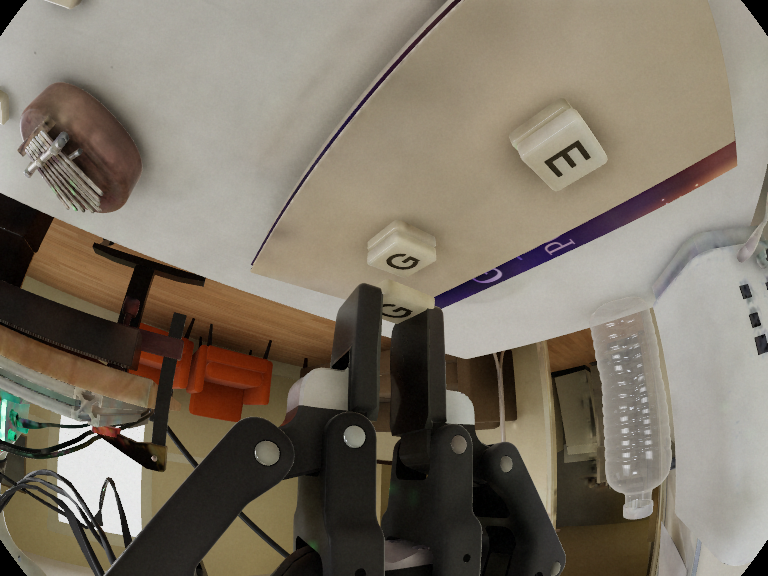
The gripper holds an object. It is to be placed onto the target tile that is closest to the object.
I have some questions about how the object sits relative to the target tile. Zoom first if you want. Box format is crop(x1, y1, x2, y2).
crop(330, 160, 490, 320)
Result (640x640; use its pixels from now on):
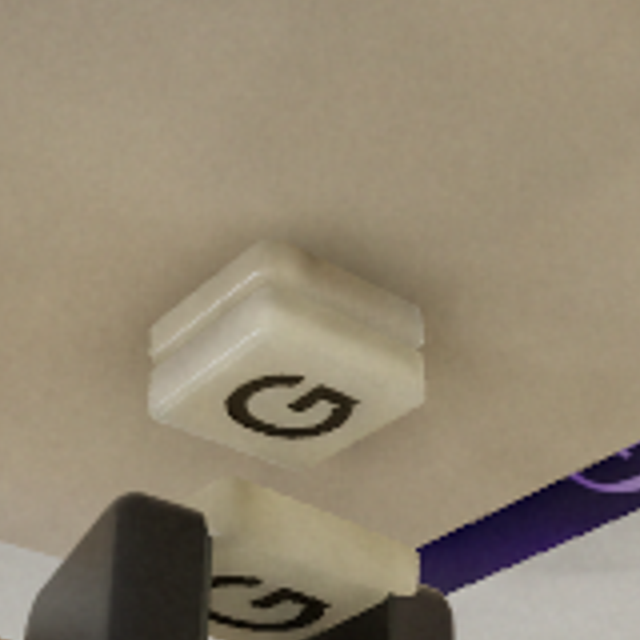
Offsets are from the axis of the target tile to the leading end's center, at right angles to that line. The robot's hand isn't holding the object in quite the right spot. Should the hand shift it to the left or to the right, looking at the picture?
It should shift it to the right.
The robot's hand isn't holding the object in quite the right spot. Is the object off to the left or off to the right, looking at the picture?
It's off to the left.
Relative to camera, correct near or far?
Far
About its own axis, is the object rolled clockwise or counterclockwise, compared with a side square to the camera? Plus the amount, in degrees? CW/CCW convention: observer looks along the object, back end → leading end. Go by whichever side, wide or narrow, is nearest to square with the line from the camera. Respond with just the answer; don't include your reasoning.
clockwise, 33 deg
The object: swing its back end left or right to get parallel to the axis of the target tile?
right
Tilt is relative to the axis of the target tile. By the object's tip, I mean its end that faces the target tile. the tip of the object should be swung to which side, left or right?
left
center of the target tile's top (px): x=286, y=410
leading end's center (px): x=260, y=549
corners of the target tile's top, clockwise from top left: x=140, y=419, x=268, y=327, x=435, y=402, x=301, y=479
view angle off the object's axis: 66 deg
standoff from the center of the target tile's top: 17.0 mm
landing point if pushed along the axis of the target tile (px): x=261, y=372
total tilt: 5 deg
